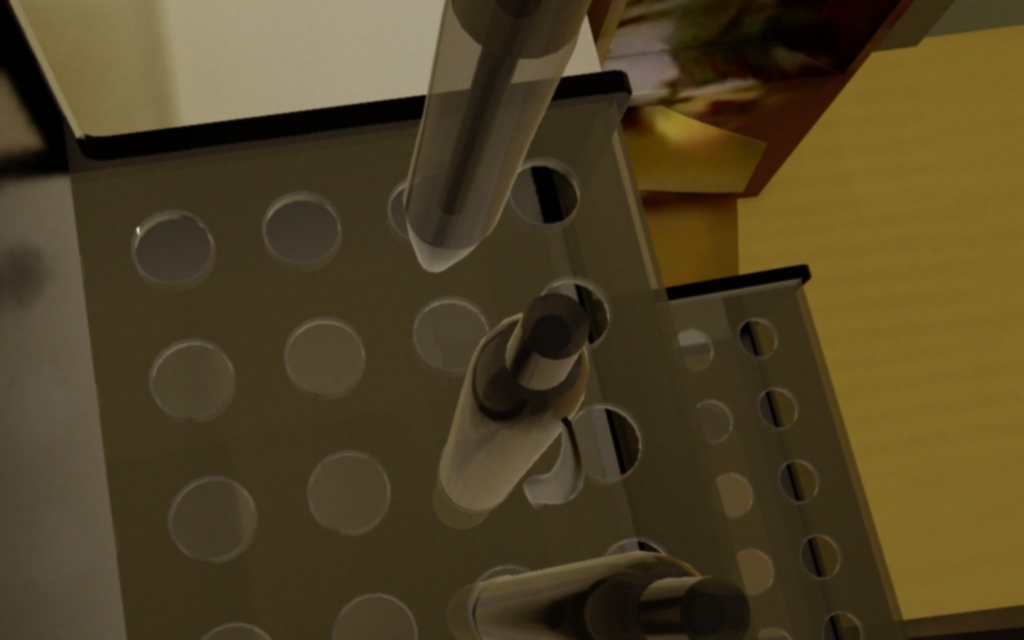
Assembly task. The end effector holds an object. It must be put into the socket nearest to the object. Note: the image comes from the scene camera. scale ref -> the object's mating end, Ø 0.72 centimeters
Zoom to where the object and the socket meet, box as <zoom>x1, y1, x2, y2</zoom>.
<zoom>230, 70, 590, 430</zoom>
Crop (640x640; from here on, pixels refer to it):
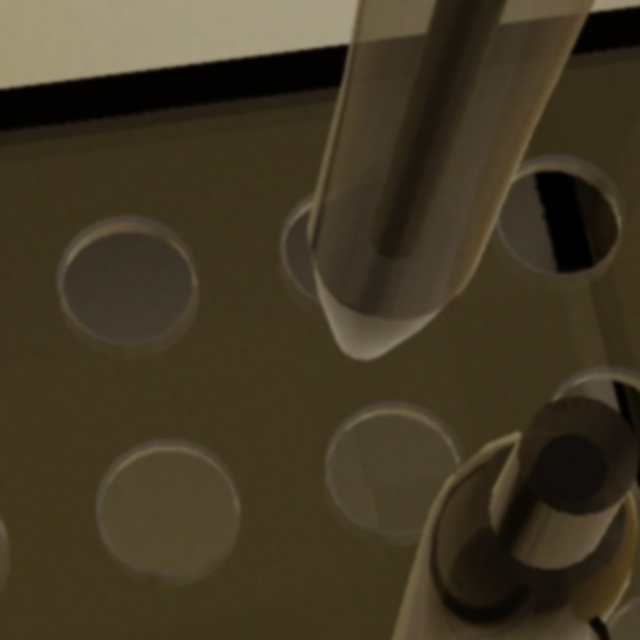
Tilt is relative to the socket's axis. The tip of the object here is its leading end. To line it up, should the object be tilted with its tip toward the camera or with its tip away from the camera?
Tilt it 2° with its tip away from the camera.
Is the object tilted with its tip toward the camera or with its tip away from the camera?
It's tilted 2° with its tip toward the camera.
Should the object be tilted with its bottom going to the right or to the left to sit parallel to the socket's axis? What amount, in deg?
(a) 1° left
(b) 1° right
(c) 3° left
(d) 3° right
d
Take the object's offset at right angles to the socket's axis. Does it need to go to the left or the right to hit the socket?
right
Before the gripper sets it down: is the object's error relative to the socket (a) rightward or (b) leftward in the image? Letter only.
b
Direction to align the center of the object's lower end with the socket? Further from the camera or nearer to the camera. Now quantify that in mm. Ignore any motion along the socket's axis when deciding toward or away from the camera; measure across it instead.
Further, 2 mm
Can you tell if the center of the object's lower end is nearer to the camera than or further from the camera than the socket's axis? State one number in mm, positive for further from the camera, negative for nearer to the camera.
-2
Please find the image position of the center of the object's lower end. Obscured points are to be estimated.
(361, 339)
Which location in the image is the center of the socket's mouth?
(395, 468)
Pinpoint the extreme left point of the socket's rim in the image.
(331, 455)
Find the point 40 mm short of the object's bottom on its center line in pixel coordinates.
(456, 47)
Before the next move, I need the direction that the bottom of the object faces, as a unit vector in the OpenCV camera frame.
[-0.18, 0.32, 0.93]
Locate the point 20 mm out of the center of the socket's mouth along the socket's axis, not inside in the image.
(414, 391)
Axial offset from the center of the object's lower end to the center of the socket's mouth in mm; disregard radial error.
34 mm
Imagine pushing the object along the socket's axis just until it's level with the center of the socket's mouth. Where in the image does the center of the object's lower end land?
(338, 482)
